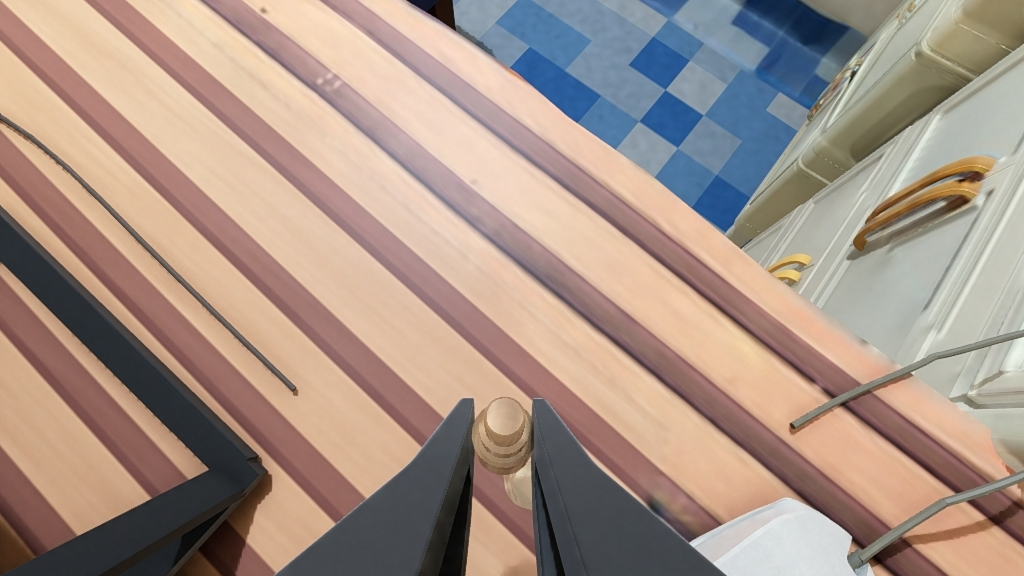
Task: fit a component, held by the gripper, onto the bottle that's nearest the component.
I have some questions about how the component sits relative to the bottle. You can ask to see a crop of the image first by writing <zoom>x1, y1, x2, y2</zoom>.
<zoom>420, 360, 620, 560</zoom>
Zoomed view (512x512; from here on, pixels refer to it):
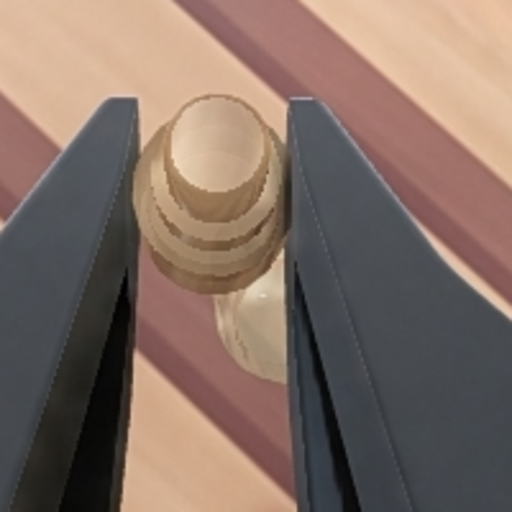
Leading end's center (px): (214, 215)
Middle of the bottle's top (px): (289, 325)
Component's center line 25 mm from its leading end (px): (216, 156)
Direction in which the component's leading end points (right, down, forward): [-0.02, 0.47, 0.88]
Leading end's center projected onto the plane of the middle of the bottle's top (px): (213, 210)
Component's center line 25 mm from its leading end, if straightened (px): (217, 237)

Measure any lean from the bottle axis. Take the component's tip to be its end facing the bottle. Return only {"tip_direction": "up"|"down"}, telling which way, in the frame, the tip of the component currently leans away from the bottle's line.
{"tip_direction": "down"}

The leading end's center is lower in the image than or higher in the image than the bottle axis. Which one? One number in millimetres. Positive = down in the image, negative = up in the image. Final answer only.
-11

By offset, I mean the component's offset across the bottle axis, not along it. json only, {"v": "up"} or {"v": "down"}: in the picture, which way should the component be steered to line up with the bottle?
{"v": "down"}

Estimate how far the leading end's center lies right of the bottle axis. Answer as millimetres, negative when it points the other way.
-7
